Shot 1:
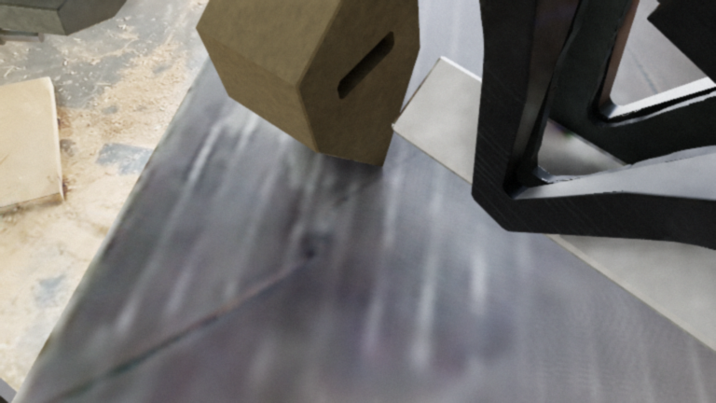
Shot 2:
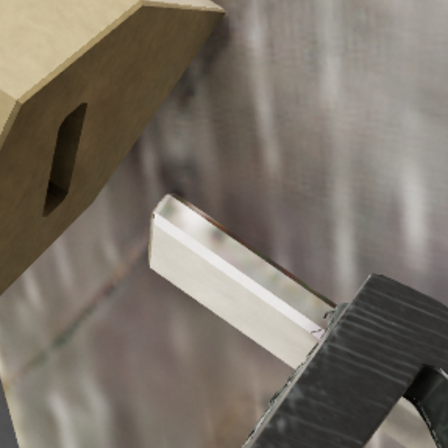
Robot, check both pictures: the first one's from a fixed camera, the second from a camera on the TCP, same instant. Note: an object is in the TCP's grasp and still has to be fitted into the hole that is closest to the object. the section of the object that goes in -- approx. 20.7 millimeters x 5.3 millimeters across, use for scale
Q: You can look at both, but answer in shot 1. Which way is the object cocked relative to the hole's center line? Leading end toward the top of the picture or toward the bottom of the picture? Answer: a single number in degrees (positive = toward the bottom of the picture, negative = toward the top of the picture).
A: -5

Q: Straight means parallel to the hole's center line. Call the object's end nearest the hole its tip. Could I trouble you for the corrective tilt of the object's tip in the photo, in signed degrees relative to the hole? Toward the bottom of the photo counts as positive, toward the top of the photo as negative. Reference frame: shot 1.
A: +5°

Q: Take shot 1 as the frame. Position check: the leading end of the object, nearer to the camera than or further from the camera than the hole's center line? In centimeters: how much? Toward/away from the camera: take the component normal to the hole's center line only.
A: Nearer, 0.05 cm

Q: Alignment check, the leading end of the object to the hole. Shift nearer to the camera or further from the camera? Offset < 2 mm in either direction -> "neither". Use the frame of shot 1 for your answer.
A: neither

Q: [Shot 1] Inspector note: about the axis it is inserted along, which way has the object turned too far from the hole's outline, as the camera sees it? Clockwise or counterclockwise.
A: counterclockwise

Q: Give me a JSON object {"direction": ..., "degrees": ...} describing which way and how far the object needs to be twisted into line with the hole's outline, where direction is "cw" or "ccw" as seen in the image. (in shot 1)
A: {"direction": "cw", "degrees": 19}
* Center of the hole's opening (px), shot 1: (366, 65)
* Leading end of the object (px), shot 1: (415, 91)
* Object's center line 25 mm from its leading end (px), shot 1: (502, 150)
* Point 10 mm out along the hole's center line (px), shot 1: (399, 82)
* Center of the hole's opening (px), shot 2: (63, 162)
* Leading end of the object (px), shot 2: (152, 225)
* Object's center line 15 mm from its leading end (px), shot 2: (245, 287)
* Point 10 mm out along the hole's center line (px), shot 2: (123, 201)
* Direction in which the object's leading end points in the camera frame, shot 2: [-0.83, -0.55, 0.06]
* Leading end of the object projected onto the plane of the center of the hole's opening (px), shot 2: (61, 166)
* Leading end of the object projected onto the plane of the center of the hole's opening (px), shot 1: (365, 65)
